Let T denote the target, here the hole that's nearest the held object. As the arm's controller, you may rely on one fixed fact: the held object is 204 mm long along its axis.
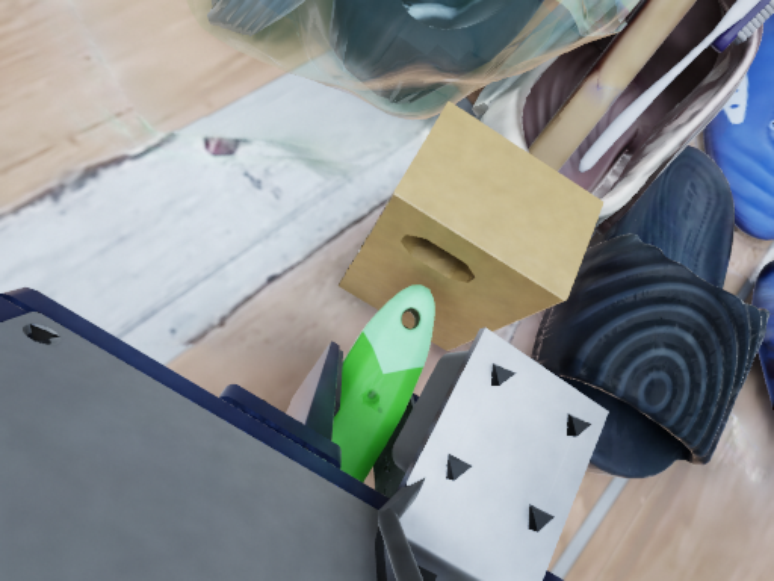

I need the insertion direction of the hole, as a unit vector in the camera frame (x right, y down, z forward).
[0.45, -0.81, 0.37]

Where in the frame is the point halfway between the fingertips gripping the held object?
(357, 398)

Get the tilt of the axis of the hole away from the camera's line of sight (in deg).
62°

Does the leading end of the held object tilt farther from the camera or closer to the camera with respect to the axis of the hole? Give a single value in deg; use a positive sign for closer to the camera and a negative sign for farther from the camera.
0

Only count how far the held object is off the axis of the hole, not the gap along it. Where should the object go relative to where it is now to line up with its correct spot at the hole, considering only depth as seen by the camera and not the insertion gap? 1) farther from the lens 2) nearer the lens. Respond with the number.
2

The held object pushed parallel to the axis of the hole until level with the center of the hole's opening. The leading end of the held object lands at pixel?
(429, 278)

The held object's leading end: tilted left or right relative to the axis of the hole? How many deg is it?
0°

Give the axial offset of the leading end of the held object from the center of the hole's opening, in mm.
4.8 mm

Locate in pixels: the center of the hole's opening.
(437, 259)

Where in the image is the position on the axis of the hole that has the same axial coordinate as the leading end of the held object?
(431, 269)

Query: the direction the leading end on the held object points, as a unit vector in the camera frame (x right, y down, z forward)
[0.45, -0.82, 0.37]

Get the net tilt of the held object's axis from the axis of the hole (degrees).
1°

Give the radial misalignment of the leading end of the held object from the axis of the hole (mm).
17.2 mm
